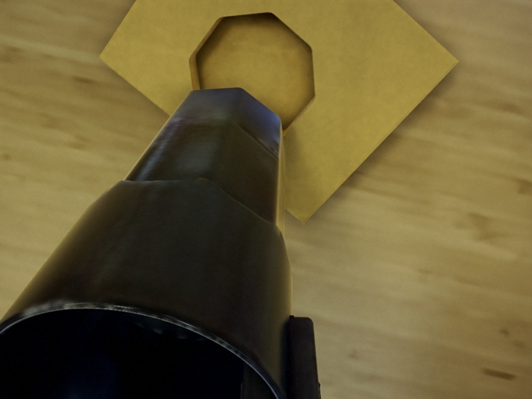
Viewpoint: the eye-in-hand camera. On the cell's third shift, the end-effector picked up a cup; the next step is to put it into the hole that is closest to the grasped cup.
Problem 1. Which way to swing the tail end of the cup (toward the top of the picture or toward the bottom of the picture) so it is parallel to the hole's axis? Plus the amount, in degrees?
15 degrees up
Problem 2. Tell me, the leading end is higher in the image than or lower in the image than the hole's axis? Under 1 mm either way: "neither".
Lower
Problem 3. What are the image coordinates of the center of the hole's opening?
(251, 79)
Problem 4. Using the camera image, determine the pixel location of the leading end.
(226, 140)
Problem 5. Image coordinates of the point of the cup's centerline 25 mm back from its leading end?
(215, 172)
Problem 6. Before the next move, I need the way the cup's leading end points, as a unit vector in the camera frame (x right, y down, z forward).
[0.11, -0.60, 0.79]
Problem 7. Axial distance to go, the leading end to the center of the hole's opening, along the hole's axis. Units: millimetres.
Hard to tell from nearly end-on: roughly 1 to 27 mm. A side view would help.
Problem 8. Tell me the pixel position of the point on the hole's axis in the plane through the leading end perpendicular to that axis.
(247, 84)
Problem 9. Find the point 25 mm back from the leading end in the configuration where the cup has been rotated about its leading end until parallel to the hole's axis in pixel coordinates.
(215, 156)
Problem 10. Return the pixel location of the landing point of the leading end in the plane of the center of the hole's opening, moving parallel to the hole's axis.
(231, 132)
